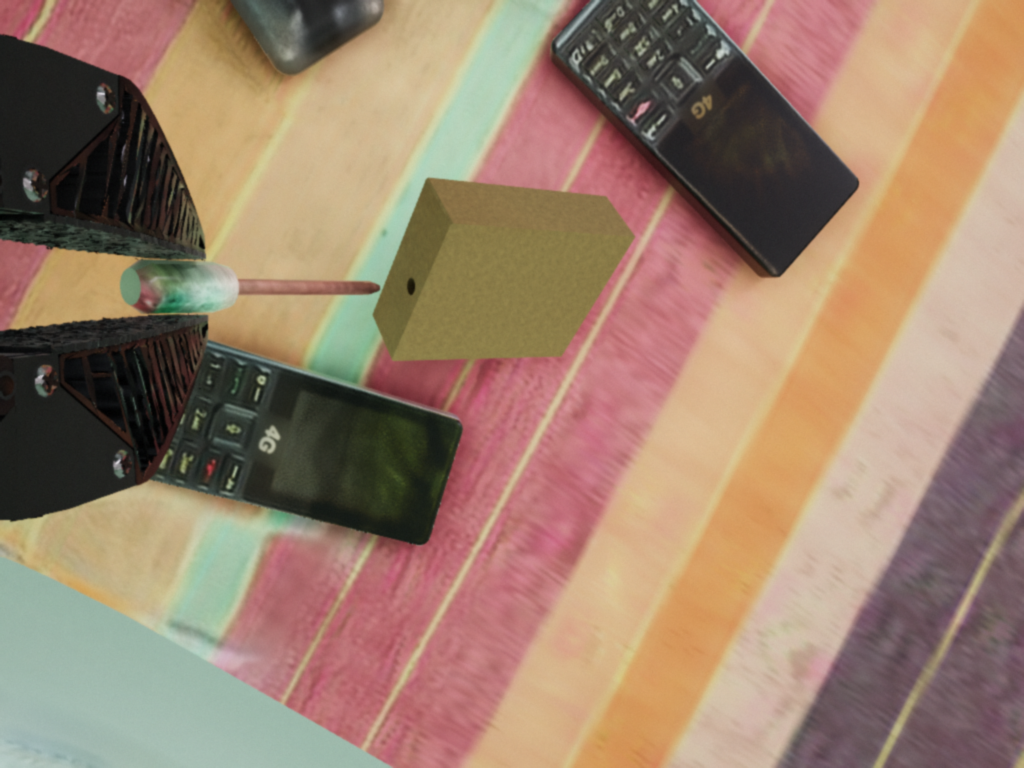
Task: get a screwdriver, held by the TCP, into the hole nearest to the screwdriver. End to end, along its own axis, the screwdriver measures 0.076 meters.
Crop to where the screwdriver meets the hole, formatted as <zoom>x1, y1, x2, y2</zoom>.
<zoom>270, 190, 470, 390</zoom>
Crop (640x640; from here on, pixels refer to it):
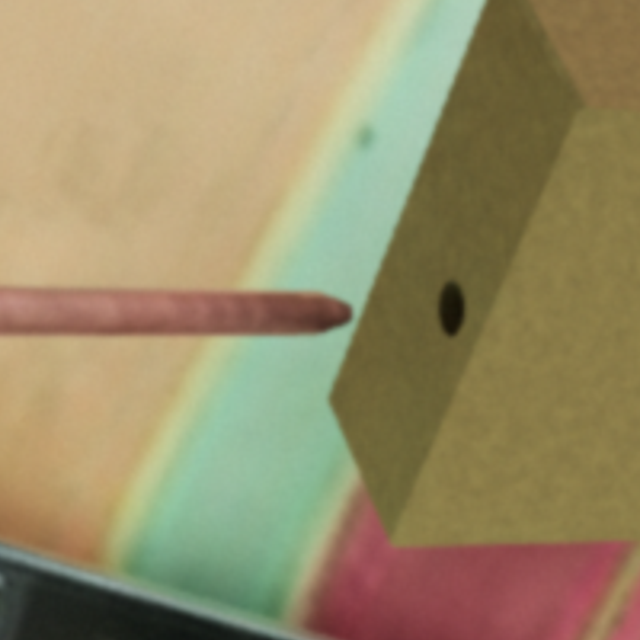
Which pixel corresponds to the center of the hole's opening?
(451, 308)
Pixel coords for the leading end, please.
(345, 313)
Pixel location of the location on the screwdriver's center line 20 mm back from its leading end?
(177, 312)
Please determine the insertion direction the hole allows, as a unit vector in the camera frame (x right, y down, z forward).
[0.83, -0.04, 0.55]
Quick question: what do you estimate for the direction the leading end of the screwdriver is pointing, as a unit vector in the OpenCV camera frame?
[0.58, -0.09, 0.81]
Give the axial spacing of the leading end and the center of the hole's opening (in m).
0.0066
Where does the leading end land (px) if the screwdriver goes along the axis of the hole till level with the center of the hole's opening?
(412, 314)
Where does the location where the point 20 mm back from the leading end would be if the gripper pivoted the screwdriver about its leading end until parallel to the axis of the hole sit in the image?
(130, 307)
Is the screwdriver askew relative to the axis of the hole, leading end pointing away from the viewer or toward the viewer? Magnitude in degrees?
22° away
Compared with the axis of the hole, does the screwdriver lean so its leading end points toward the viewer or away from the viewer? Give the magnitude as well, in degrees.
22° away
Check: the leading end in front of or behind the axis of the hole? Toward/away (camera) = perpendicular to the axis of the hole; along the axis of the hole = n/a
behind
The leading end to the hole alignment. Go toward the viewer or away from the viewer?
toward
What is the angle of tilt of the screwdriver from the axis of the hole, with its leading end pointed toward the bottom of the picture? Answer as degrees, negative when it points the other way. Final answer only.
-1
